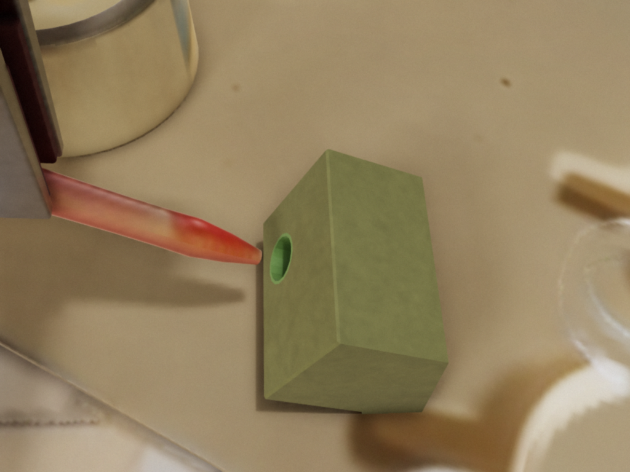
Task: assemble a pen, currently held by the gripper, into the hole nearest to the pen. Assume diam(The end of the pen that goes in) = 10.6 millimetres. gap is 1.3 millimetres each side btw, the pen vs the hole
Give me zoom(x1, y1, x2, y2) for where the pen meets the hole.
zoom(140, 160, 350, 370)
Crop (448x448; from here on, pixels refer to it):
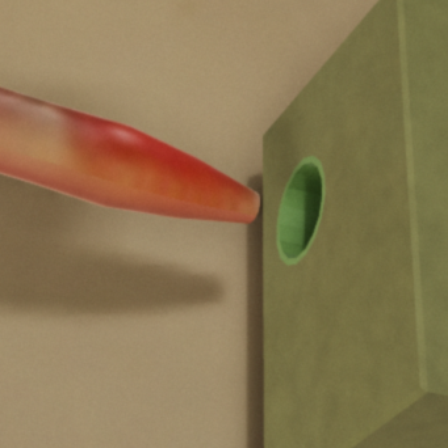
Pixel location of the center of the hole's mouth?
(300, 210)
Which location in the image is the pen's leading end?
(251, 207)
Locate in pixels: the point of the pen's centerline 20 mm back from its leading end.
(114, 165)
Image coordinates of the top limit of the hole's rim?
(311, 162)
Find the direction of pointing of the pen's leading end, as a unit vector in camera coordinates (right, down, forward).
[0.81, 0.28, 0.51]
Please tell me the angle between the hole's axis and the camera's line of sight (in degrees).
67
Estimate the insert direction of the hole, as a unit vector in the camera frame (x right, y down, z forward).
[0.88, 0.21, 0.42]
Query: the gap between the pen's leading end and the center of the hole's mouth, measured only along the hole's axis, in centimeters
0.80
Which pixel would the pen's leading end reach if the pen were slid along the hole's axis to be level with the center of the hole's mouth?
(306, 219)
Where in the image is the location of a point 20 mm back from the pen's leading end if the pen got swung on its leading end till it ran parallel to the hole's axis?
(105, 175)
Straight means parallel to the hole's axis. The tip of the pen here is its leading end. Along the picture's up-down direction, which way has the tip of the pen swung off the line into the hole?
Downward
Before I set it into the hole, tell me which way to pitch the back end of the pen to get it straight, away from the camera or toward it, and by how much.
Away from the camera by 6°
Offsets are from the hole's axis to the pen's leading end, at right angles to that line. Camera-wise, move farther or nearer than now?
Farther
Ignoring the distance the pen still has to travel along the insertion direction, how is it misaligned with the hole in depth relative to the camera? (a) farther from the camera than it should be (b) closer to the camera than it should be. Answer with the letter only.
b
